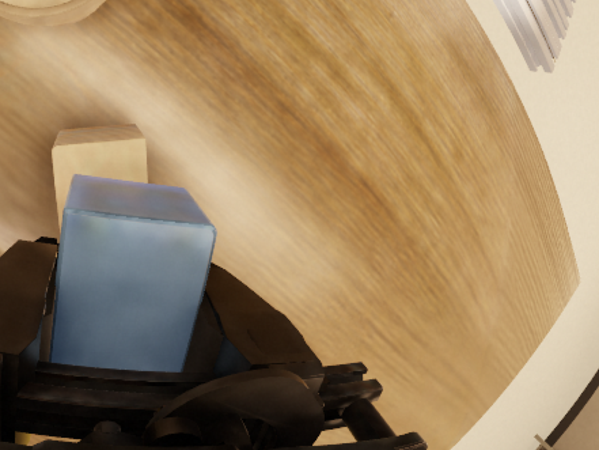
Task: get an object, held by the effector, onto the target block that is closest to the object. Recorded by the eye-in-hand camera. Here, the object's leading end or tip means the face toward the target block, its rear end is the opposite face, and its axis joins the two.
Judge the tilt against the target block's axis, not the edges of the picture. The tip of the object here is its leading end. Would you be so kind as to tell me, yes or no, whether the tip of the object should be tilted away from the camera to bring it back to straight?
No
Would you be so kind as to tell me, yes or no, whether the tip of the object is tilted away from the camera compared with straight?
Yes
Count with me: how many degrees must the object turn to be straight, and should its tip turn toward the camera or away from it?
2 degrees, toward the camera.
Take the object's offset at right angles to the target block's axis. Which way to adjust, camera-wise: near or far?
Near.
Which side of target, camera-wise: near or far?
Far.
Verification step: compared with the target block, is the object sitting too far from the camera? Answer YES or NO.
YES
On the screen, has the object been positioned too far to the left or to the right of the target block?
It has been positioned too far to the right.
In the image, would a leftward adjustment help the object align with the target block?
Yes
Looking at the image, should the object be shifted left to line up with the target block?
Yes
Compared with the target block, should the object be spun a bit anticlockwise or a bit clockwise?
anticlockwise
